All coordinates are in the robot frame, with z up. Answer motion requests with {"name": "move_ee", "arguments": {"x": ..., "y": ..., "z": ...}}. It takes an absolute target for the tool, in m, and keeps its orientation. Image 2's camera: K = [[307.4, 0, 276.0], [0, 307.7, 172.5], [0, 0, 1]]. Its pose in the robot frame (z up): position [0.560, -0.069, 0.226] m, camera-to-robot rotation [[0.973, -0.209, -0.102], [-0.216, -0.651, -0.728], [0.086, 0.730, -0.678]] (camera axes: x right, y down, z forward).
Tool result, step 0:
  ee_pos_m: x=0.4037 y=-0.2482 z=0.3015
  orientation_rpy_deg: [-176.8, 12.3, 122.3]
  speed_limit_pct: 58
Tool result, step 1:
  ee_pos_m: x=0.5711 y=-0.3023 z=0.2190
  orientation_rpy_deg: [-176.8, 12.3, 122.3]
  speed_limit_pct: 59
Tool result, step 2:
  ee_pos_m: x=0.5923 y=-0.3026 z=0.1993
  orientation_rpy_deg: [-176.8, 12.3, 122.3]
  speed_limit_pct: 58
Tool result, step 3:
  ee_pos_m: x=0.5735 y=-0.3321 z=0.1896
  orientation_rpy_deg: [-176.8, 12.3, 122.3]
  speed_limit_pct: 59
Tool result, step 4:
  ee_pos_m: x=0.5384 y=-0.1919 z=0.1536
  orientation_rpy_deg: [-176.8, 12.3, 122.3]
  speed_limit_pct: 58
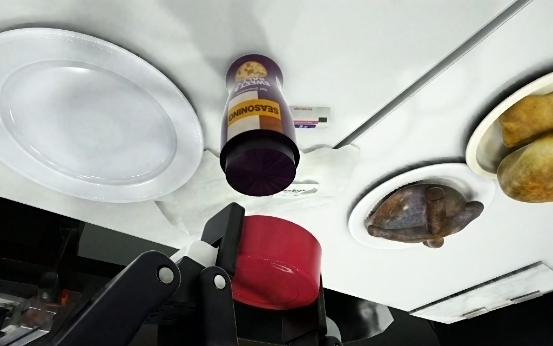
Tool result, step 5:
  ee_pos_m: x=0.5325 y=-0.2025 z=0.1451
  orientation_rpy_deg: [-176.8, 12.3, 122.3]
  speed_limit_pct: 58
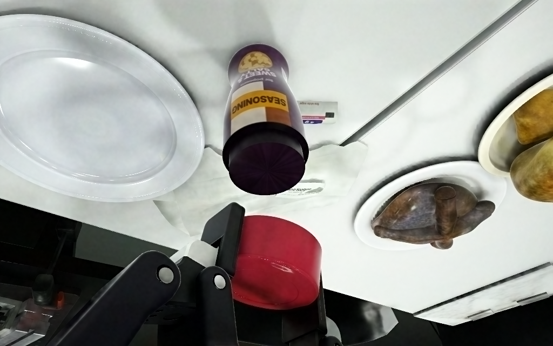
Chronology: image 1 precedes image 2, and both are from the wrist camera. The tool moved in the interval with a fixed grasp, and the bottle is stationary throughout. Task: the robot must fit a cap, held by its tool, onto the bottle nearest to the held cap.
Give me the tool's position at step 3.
x=0.5735 y=-0.3321 z=0.1896
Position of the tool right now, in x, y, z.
x=0.5325 y=-0.2025 z=0.1451
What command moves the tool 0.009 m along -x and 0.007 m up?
{"name": "move_ee", "arguments": {"x": 0.5235, "y": -0.2025, "z": 0.1521}}
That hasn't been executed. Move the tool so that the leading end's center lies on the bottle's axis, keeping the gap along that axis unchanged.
{"name": "move_ee", "arguments": {"x": 0.5360, "y": -0.1939, "z": 0.1451}}
